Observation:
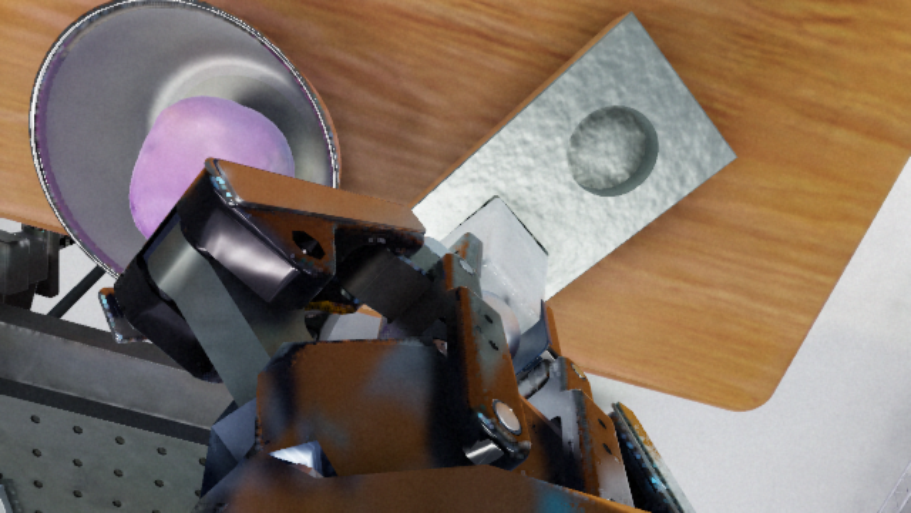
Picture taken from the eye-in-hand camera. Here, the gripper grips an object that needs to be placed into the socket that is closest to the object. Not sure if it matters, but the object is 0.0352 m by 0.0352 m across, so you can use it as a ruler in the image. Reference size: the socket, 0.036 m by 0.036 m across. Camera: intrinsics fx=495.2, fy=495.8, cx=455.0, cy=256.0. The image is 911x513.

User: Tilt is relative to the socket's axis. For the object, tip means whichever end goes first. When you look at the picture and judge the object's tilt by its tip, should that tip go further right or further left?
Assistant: The tip should go further left.

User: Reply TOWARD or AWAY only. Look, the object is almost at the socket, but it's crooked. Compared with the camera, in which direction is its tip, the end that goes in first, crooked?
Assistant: TOWARD

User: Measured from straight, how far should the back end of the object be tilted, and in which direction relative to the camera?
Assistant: 2°, toward the camera

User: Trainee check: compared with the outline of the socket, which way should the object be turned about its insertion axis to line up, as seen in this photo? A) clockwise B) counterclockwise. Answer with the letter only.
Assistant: B

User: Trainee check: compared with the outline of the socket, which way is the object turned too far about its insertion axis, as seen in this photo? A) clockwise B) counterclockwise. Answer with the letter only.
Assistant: A

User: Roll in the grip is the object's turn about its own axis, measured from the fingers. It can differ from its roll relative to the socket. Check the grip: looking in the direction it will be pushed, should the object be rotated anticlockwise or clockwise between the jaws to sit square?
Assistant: It should be rotated anticlockwise between the jaws.
